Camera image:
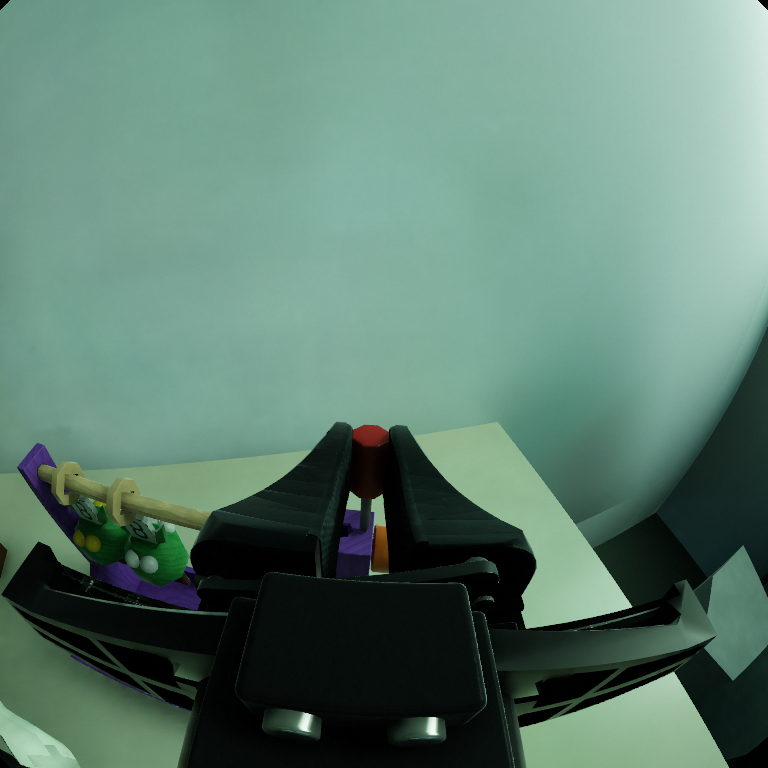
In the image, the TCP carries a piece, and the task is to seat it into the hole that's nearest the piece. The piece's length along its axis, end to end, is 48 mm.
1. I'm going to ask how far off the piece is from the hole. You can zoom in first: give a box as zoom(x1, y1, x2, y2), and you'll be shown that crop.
zoom(320, 470, 420, 570)
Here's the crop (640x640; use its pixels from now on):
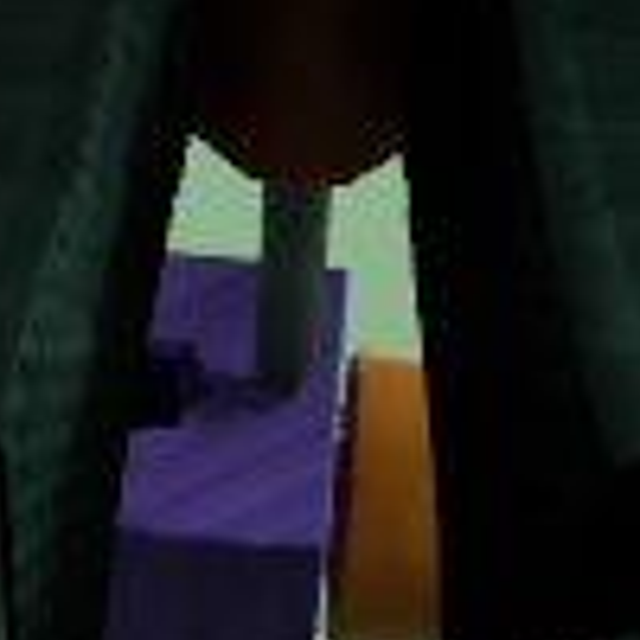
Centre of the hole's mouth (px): (149, 383)
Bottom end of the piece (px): (284, 390)
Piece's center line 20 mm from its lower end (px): (298, 166)
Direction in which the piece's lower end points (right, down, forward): [-0.08, 0.89, 0.44]
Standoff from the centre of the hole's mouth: 0.6 mm
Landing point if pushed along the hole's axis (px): (283, 395)
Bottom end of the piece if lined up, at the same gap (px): (150, 378)

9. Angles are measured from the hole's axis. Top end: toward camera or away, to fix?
toward

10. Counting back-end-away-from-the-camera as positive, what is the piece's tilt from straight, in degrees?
8 degrees
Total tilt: 8°
